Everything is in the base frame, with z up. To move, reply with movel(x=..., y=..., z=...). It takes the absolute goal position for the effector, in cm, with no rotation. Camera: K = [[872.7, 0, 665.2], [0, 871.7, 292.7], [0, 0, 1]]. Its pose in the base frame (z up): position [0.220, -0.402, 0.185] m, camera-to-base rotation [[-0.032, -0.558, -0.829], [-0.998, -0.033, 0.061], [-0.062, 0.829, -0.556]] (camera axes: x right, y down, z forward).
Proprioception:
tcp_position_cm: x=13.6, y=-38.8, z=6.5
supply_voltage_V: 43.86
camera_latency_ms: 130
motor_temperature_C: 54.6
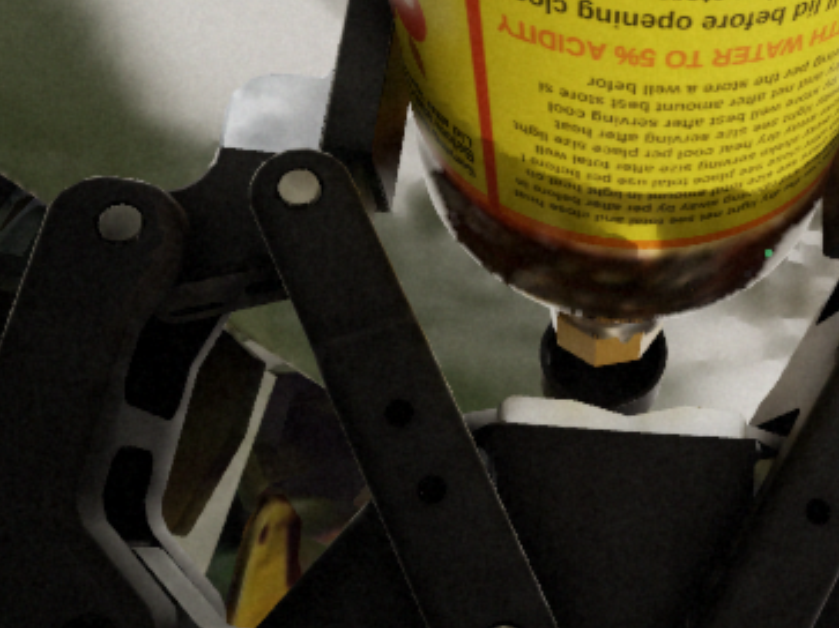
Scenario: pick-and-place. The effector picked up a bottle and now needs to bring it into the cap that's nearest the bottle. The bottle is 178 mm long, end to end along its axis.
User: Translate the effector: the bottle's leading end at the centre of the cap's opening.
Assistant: movel(x=12.4, y=-38.7, z=6.7)
